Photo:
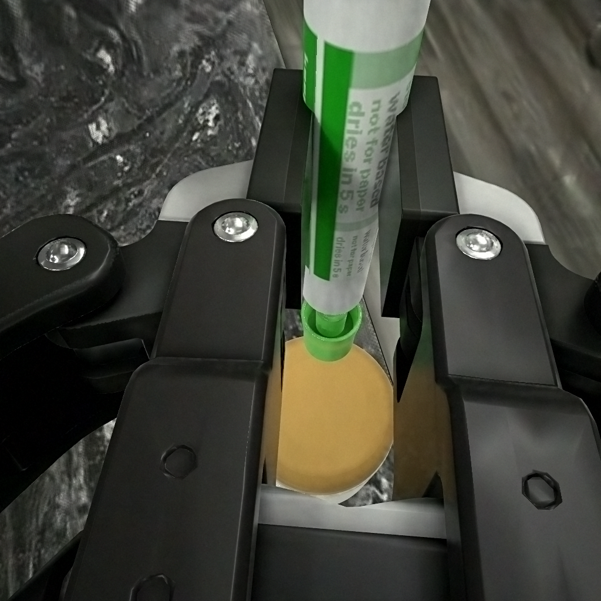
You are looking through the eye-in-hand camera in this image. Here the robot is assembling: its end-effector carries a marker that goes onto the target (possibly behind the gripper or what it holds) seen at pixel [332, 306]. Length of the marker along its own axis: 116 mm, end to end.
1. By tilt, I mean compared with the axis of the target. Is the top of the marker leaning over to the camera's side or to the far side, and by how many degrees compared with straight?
To the far side, 3 degrees.
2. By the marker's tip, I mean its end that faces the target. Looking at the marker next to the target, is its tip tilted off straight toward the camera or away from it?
Its tip is tilted off toward the camera.
